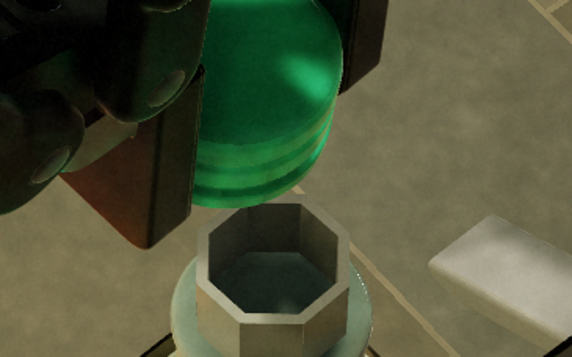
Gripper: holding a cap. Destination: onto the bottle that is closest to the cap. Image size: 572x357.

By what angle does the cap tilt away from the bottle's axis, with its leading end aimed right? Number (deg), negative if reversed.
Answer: -5
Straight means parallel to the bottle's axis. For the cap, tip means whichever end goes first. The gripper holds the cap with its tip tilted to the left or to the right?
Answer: The tip is tilted to the left.
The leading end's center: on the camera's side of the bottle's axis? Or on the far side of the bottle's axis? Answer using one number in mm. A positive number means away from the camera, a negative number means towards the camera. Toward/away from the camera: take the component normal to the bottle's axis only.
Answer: +2.8
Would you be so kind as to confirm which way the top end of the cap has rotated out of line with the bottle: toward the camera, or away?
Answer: Toward
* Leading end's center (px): [221, 114]
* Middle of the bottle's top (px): [273, 257]
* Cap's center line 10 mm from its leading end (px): [228, 71]
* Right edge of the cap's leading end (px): [329, 119]
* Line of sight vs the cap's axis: 29°
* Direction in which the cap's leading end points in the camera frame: [-0.04, 0.42, 0.91]
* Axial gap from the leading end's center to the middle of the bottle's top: 27.8 mm
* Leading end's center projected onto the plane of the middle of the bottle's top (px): [222, 238]
